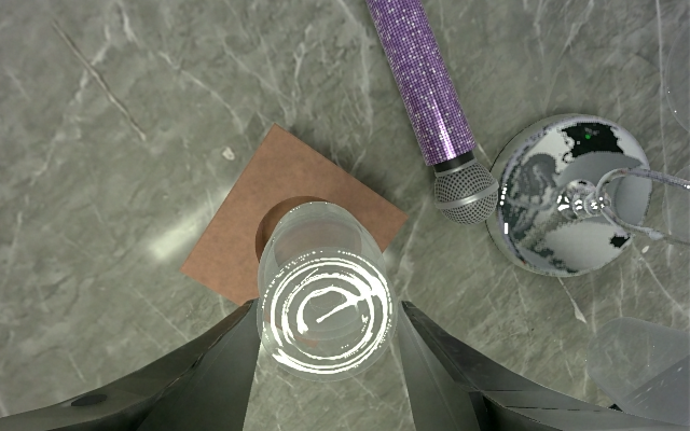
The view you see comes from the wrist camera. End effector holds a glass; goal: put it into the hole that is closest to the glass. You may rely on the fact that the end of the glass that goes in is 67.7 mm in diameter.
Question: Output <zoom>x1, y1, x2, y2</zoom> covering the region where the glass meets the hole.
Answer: <zoom>190, 110, 440, 360</zoom>
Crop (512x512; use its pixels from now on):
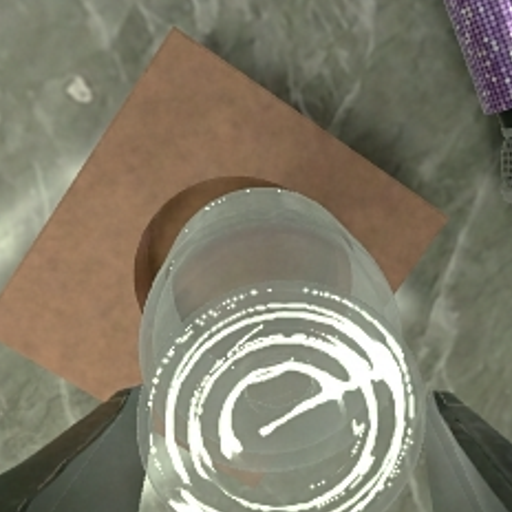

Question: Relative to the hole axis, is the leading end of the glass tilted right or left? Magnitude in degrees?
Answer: left, 2°

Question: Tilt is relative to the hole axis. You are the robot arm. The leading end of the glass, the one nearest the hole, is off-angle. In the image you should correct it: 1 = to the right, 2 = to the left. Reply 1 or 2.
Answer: 1

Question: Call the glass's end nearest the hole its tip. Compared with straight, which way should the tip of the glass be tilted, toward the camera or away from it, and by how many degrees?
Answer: Toward the camera, 2°

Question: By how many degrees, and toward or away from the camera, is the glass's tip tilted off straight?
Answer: 2 degrees, away from the camera.
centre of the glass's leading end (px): (263, 282)
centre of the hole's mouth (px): (237, 277)
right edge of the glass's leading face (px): (358, 288)
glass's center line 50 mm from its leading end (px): (270, 325)
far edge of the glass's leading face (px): (256, 375)
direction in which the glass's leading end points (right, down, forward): [-0.11, -0.14, 0.98]
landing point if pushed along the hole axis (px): (263, 281)
